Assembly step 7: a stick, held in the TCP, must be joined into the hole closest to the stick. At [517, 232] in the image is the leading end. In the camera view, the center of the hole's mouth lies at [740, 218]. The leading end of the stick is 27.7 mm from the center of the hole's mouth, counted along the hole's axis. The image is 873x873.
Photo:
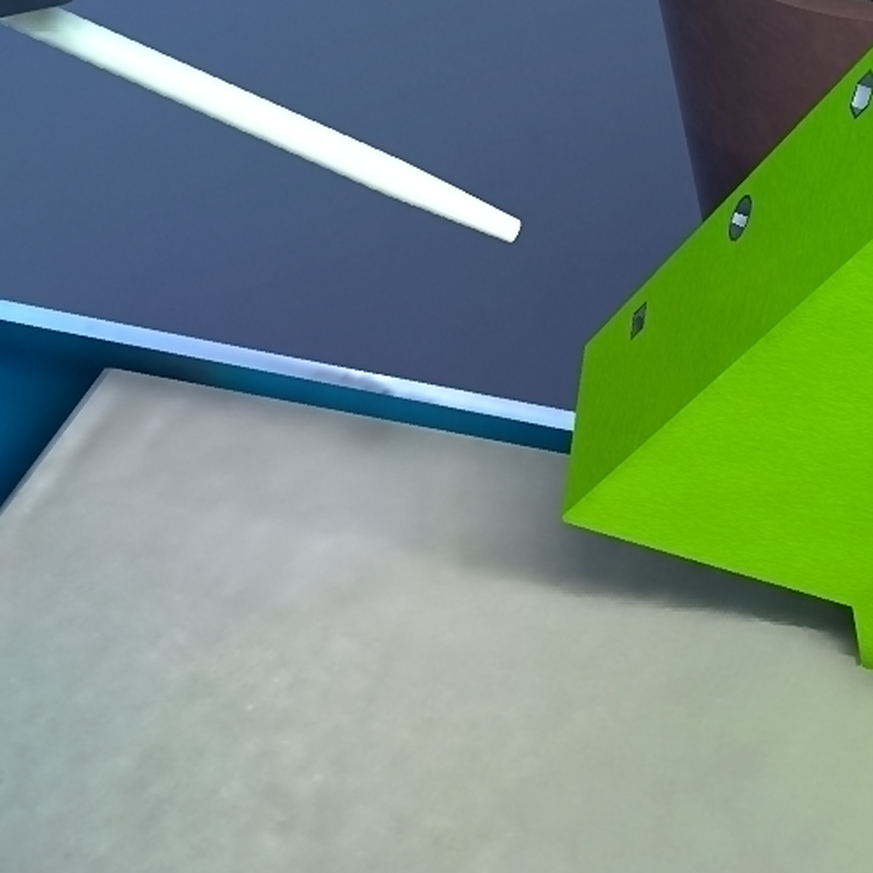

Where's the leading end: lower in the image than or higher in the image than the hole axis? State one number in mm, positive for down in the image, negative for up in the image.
11
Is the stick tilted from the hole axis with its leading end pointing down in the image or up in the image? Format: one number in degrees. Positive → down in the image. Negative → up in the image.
6
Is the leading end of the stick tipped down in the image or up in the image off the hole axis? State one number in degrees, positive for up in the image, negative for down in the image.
-6
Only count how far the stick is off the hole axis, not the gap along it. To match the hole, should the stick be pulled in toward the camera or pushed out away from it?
Pulled in
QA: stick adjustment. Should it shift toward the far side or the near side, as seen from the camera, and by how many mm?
Near side, 3 mm
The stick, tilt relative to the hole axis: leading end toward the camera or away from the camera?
Away
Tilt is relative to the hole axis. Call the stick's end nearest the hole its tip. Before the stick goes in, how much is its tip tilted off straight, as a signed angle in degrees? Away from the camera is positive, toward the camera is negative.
+4°
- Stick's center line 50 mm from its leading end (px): [169, 77]
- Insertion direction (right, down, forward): [0.92, 0.30, 0.24]
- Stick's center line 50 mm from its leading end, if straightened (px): [152, 112]
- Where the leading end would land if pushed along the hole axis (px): [706, 294]
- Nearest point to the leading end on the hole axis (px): [549, 153]
